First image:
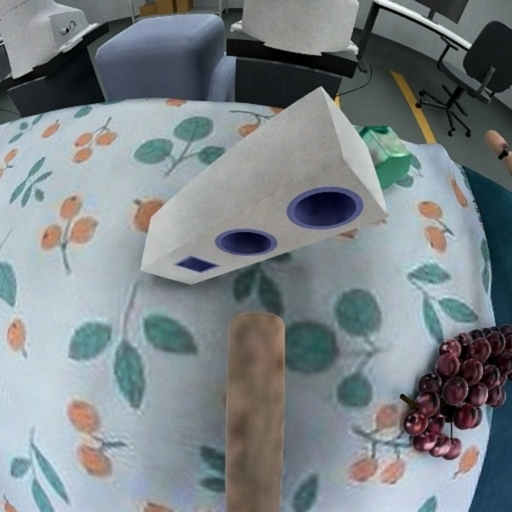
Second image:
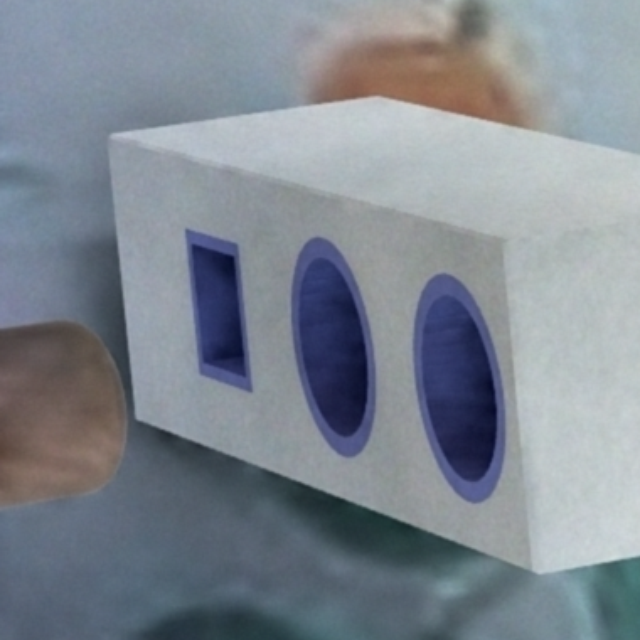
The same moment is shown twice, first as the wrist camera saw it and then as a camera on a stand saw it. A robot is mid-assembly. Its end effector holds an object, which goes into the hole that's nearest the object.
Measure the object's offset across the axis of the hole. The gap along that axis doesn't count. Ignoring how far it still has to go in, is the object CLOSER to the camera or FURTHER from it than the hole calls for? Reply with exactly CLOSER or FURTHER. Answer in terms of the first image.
CLOSER

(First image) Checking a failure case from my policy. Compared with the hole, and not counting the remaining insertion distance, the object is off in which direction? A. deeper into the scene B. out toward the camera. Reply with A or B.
B

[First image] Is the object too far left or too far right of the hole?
right
